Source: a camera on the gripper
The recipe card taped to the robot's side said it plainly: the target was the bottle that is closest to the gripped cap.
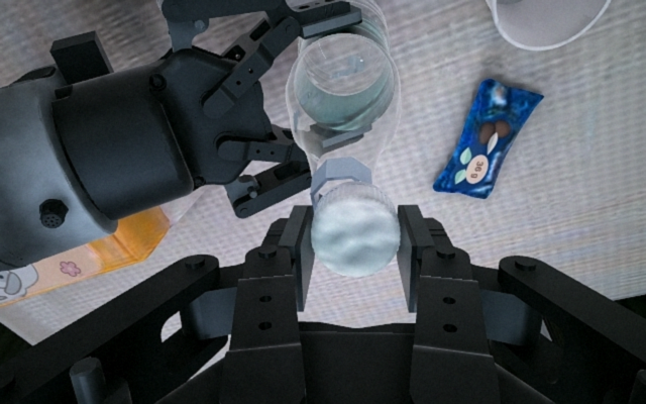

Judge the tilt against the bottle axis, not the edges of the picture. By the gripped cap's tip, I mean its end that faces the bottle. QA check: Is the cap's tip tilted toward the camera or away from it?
The tip is tilted 17° away from the camera.
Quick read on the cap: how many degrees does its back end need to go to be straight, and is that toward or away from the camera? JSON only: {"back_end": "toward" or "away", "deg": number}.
{"back_end": "away", "deg": 17}
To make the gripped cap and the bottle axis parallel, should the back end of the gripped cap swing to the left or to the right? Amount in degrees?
1° right
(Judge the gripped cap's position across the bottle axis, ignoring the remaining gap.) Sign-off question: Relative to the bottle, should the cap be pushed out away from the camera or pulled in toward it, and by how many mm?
In toward the camera, 2 mm
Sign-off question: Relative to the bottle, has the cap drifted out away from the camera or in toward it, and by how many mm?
Out away from the camera, 2 mm
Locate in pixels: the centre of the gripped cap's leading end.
(355, 220)
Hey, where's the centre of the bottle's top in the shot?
(342, 201)
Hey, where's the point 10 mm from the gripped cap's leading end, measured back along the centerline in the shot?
(355, 230)
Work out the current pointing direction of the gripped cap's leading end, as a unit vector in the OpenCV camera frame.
[0.07, -0.36, 0.93]
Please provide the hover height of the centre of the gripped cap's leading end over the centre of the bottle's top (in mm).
8
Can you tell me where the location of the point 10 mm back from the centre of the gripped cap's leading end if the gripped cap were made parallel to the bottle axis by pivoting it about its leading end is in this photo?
(355, 237)
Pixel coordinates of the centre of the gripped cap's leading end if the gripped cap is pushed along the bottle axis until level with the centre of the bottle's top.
(354, 206)
